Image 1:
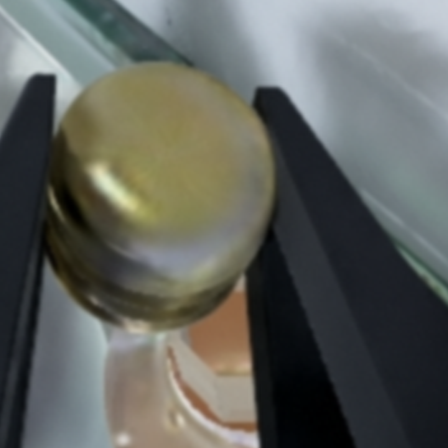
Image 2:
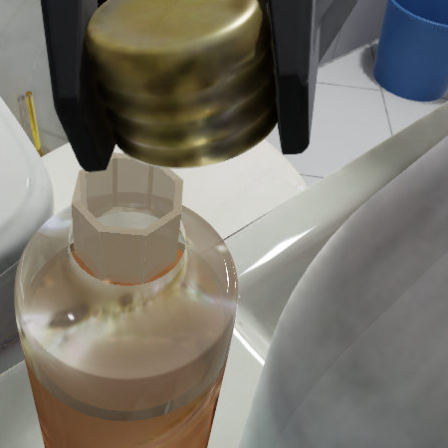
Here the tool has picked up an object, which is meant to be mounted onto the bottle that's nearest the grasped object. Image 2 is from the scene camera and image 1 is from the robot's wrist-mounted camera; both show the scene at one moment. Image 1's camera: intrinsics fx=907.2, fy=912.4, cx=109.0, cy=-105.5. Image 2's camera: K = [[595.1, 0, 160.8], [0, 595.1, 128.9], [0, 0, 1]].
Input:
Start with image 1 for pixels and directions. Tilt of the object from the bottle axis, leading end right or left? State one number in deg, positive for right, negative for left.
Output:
-14
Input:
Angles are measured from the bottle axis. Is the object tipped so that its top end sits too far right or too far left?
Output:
right
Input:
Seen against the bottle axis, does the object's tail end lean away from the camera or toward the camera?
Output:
Toward
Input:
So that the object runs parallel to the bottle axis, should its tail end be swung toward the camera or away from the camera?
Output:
Away
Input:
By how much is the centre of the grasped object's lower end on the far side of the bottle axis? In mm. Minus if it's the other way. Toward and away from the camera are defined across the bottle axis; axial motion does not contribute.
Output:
4.4
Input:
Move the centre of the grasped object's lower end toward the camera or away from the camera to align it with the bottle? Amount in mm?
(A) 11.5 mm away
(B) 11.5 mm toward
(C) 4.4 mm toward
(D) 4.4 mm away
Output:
C
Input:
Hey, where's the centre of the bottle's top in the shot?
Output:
[239, 309]
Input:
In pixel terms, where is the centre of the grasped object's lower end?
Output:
[145, 221]
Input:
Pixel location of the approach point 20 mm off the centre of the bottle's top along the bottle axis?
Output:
[228, 244]
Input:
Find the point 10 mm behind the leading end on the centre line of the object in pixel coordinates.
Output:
[155, 187]
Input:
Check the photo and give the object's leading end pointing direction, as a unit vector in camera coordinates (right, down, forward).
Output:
[-0.09, 0.66, 0.74]
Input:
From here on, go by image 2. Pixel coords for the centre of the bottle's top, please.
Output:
[129, 191]
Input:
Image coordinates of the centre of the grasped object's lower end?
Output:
[195, 112]
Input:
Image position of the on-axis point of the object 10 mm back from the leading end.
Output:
[183, 56]
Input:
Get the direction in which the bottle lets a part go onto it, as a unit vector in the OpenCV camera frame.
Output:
[-0.06, 0.75, 0.66]
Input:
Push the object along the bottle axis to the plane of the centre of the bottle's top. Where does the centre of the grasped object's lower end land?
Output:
[183, 207]
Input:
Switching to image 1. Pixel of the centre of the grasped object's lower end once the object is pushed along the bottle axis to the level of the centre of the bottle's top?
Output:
[166, 293]
